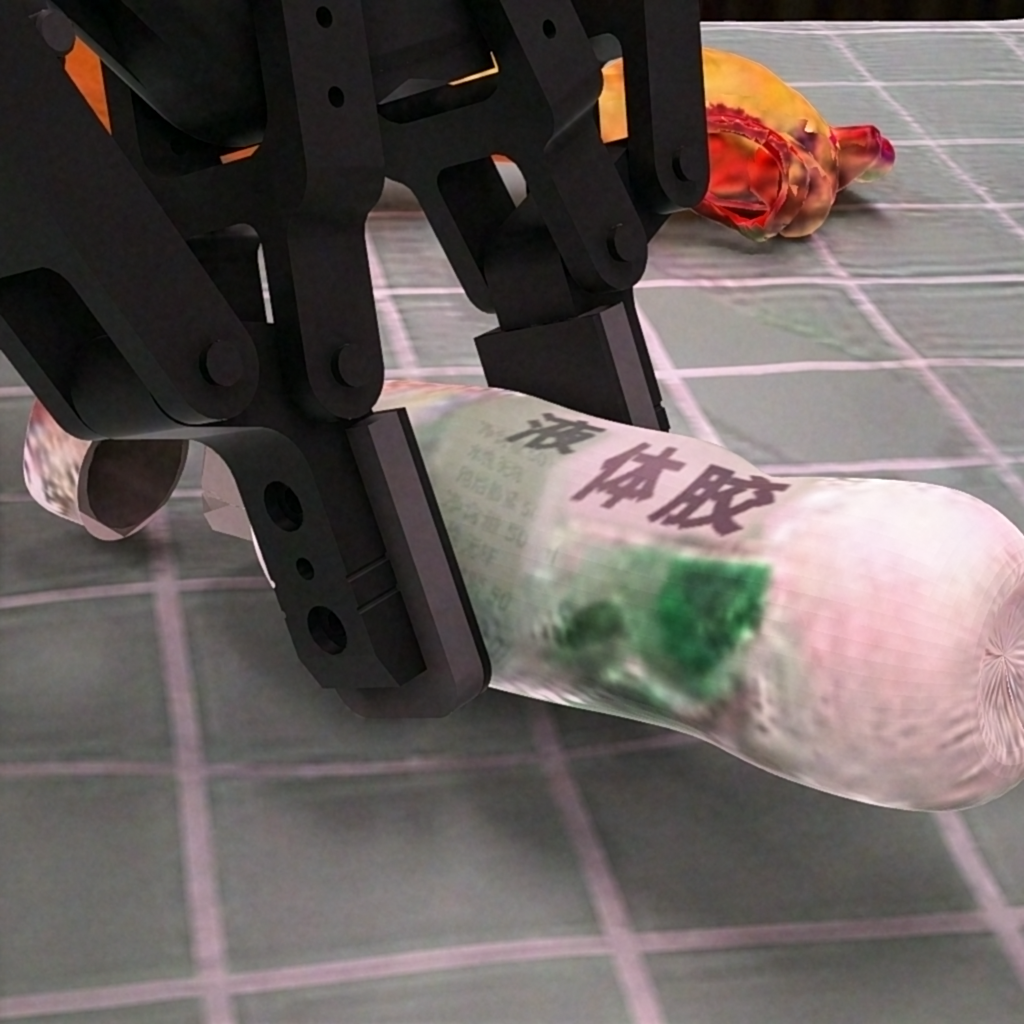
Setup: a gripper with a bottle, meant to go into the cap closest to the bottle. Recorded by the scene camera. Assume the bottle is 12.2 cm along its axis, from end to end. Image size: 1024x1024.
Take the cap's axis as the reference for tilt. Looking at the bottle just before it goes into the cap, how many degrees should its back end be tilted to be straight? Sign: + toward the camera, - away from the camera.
-6°
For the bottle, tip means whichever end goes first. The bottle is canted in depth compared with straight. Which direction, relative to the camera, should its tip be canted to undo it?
Toward the camera
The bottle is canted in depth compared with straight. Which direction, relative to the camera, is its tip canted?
Away from the camera
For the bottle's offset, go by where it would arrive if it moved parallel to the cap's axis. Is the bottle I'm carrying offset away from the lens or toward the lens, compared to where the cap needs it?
It's offset away from the lens.
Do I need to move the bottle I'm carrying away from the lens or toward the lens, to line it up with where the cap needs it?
I need to move it toward the lens.
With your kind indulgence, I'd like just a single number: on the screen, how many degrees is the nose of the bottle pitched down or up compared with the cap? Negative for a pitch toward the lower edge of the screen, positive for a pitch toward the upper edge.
-7°
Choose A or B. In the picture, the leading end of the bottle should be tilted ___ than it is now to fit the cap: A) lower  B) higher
B
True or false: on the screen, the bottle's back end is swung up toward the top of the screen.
True
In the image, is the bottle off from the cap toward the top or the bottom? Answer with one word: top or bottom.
top
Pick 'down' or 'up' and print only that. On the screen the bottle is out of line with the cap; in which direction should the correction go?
down
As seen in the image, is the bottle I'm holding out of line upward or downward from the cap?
upward
